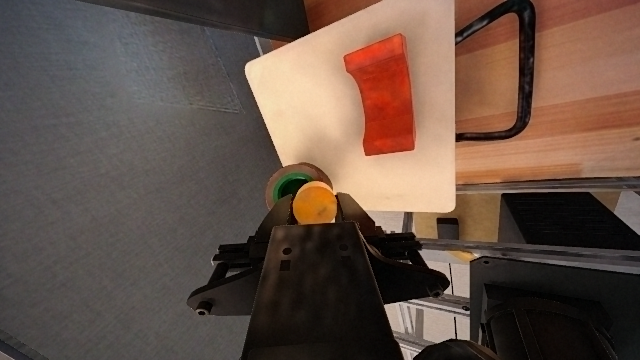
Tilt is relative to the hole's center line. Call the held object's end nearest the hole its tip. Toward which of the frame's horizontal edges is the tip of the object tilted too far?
Toward the top edge
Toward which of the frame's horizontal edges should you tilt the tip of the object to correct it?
Toward the bottom edge
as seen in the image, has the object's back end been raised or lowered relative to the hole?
it's been lowered.
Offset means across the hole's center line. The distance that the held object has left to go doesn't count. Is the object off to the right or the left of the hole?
It's off to the right.
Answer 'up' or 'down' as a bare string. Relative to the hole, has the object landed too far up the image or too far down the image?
down
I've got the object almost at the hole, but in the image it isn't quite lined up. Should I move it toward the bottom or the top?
top
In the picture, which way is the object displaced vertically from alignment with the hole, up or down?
Down
